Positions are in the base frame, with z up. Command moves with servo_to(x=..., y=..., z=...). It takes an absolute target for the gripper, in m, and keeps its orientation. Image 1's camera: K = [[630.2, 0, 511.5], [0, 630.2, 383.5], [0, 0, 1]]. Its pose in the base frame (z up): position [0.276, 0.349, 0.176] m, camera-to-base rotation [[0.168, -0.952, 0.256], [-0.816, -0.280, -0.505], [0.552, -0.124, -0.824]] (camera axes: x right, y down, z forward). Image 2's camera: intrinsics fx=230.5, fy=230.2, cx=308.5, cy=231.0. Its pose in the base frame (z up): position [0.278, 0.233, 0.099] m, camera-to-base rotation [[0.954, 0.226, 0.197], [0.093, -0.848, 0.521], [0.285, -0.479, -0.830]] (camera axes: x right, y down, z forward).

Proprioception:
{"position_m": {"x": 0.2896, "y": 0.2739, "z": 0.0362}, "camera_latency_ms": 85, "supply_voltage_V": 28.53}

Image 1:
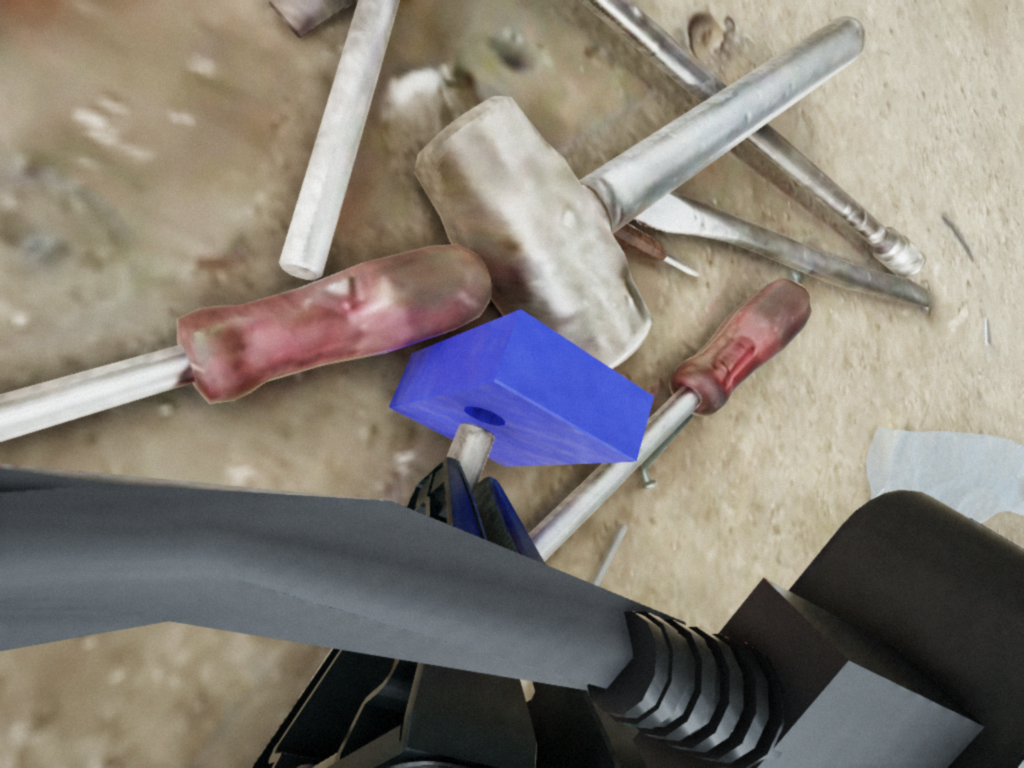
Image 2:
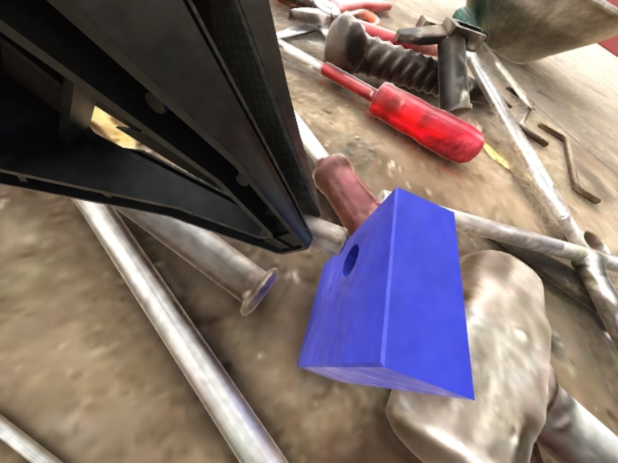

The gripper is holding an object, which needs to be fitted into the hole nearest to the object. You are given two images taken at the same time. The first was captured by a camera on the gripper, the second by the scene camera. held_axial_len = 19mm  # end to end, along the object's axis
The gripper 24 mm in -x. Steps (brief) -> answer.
Now at {"x": 0.2896, "y": 0.2739, "z": 0.0362}
Move by {"x": -0.0240, "y": 0.0000, "z": 0.0000}
x: 0.2896 - 0.0240 = 0.2656
y: 0.2739 + 0.0000 = 0.2739
z: 0.0362 + 0.0000 = 0.0362
Answer: servo_to(x=0.2656, y=0.2739, z=0.0362)
